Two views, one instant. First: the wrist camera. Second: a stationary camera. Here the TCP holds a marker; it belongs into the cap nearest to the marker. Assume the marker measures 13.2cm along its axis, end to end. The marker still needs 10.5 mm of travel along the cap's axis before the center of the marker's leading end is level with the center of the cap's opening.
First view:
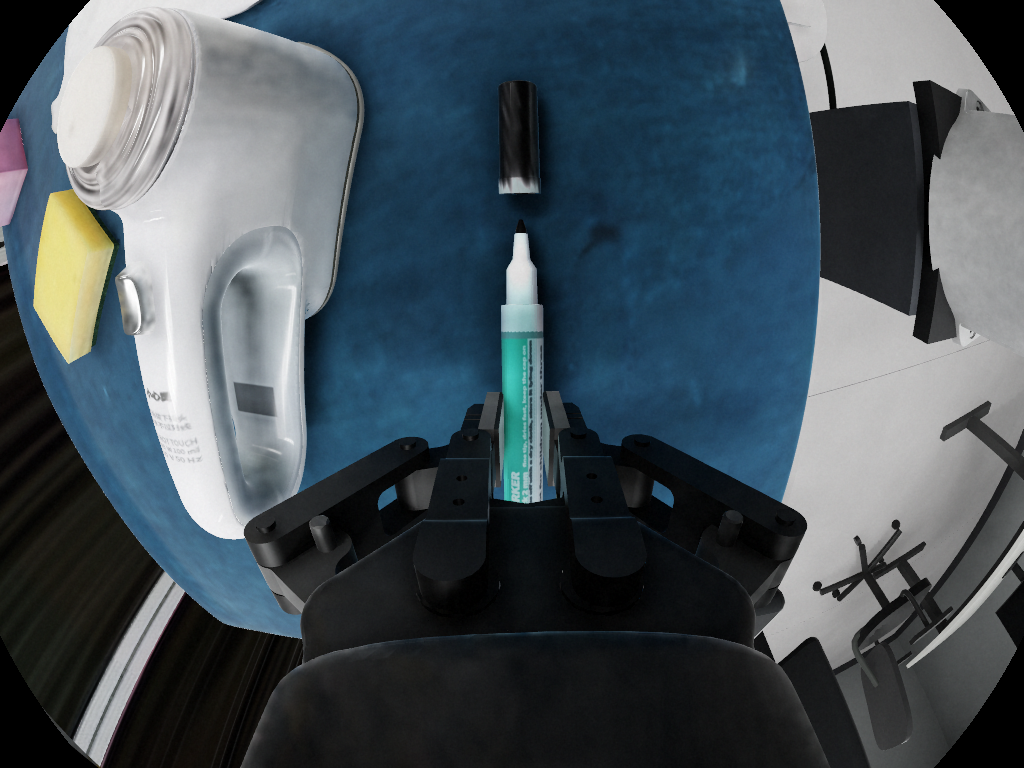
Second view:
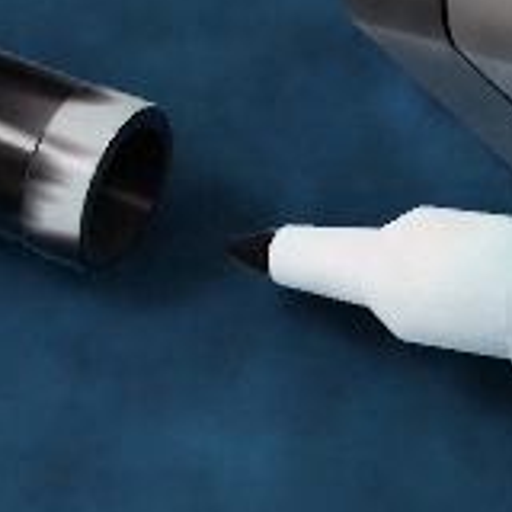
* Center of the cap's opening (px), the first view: (519, 193)
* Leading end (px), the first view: (520, 219)
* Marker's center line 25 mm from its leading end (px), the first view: (521, 282)
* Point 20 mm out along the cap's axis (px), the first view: (520, 244)
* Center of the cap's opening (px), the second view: (127, 191)
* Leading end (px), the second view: (231, 247)
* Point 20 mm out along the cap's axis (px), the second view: (323, 269)
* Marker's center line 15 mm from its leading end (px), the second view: (370, 267)
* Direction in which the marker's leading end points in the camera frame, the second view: [-0.80, -0.14, 0.59]
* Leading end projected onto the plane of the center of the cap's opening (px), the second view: (130, 207)
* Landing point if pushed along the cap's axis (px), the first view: (520, 193)
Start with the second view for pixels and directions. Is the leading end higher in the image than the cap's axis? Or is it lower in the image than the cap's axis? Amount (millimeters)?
Lower, 1.2 mm
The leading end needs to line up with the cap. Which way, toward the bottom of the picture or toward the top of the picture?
Up
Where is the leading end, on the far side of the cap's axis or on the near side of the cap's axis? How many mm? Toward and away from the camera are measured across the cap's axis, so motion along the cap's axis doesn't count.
Far side, 1.9 mm
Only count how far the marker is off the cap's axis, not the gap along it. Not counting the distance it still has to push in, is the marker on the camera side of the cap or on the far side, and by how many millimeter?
On the far side, 1.9 mm.
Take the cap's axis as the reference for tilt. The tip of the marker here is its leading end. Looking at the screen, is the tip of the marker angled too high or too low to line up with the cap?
Too low
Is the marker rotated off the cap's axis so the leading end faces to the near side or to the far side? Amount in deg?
Far side, 15 deg
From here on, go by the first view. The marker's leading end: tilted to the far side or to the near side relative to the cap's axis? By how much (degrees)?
Far side, 18 deg
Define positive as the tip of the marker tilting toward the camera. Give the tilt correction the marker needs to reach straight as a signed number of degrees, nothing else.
18
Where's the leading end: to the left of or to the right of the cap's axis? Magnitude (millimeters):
Right, 0.2 mm
